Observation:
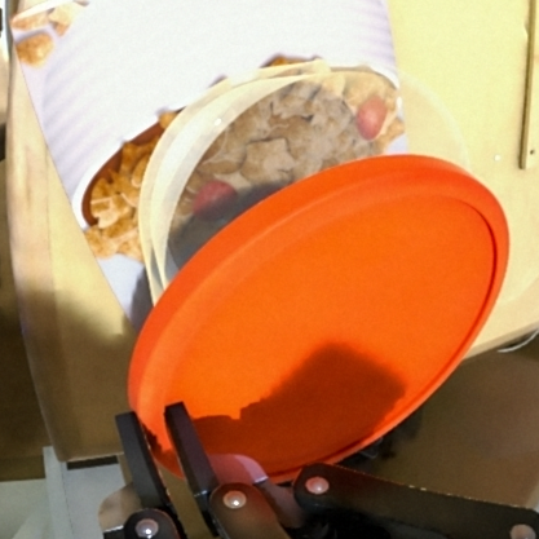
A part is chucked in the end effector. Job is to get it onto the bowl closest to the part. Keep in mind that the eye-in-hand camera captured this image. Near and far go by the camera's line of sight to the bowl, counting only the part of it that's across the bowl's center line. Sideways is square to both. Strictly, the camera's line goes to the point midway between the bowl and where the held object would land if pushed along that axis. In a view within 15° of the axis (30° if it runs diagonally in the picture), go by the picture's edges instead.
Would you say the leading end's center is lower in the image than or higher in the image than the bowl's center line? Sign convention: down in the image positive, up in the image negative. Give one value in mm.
29.3

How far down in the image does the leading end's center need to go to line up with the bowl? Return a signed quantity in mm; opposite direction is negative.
-29.3

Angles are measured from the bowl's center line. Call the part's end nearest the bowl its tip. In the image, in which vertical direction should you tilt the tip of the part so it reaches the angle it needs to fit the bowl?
Down

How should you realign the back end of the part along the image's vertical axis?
Tilt it up

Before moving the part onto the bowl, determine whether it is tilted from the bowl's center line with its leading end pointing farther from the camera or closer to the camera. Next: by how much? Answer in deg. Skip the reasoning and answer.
9° closer

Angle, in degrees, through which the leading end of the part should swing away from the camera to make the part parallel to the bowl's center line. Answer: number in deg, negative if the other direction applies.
9
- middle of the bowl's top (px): (346, 255)
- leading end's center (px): (343, 350)
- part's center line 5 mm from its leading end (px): (350, 359)
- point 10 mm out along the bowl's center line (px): (361, 265)
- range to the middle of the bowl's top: 17.4 cm
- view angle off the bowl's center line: 42°
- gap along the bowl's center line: 18.8 mm
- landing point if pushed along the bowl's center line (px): (317, 326)
